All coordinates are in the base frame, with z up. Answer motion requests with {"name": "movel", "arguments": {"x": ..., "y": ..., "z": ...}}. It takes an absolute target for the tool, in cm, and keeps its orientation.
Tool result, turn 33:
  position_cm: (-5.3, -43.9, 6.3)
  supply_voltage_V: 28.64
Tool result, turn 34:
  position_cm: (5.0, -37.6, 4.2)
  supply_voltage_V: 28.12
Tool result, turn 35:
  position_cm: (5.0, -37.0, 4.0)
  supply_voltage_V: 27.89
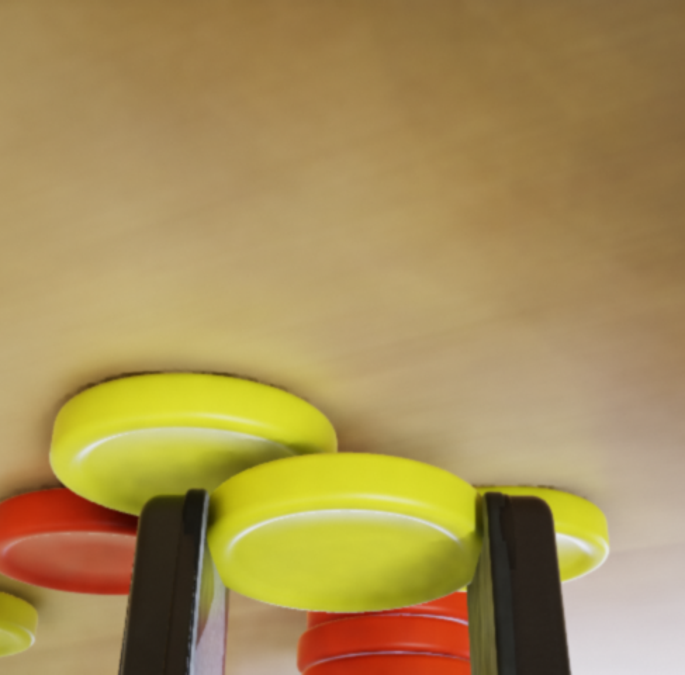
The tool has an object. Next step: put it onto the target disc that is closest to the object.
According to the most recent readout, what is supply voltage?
27.89 V
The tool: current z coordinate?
4.0 cm
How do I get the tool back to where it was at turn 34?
{"name": "movel", "arguments": {"x": 5.0, "y": -37.6, "z": 4.2}}
